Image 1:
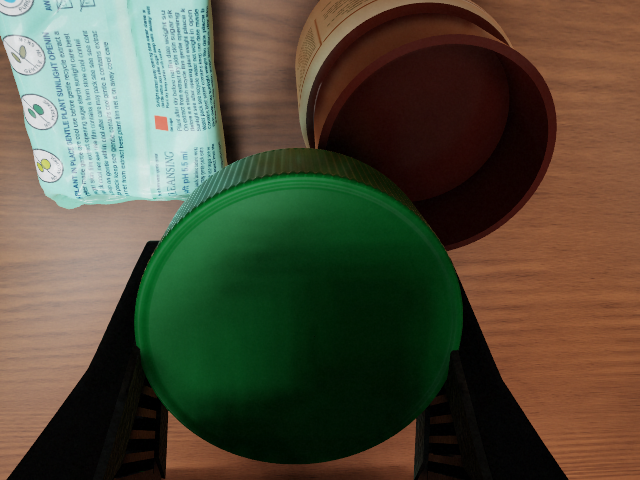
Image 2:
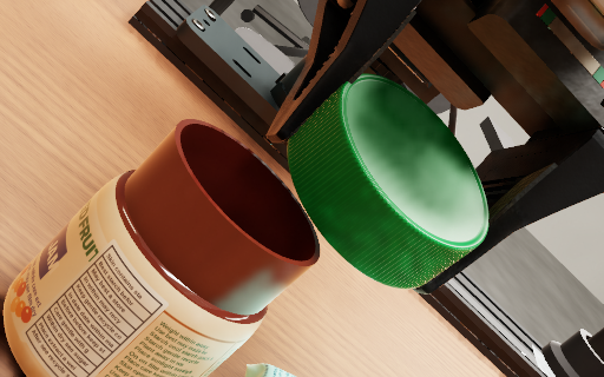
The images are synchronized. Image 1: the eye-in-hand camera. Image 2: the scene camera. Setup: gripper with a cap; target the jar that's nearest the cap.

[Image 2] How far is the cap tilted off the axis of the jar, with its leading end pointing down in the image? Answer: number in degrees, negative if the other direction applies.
-3.9
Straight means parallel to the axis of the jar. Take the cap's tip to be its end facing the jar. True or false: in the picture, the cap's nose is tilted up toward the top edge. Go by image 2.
True
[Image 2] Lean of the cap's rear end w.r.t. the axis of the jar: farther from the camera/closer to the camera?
Closer
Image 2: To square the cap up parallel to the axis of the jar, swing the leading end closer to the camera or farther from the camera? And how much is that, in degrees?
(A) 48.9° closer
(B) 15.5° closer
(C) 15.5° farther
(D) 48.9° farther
B
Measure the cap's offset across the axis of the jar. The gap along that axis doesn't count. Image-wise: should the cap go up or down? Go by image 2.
Up
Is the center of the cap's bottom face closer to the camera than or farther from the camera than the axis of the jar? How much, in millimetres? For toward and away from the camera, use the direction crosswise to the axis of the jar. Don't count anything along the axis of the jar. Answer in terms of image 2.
Farther, 34 mm
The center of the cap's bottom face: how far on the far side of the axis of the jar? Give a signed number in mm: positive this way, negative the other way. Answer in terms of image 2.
34
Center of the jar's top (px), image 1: (436,159)
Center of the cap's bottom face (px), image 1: (299,284)
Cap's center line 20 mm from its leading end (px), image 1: (301,324)
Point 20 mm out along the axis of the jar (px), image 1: (459,202)
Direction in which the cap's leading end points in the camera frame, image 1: [-0.07, -0.34, 0.94]
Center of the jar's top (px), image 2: (250,190)
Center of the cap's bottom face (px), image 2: (365,198)
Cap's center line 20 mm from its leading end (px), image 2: (408,165)
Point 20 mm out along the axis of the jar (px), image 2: (296,145)
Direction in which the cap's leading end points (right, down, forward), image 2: [-0.65, 0.53, 0.54]
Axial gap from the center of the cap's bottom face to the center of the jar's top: 15 mm
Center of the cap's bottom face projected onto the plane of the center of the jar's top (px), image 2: (333,228)
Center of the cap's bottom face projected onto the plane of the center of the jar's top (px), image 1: (297,248)
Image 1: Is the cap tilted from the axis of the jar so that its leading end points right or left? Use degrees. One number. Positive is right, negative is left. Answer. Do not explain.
-4.3
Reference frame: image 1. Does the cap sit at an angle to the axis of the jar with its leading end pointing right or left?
Left
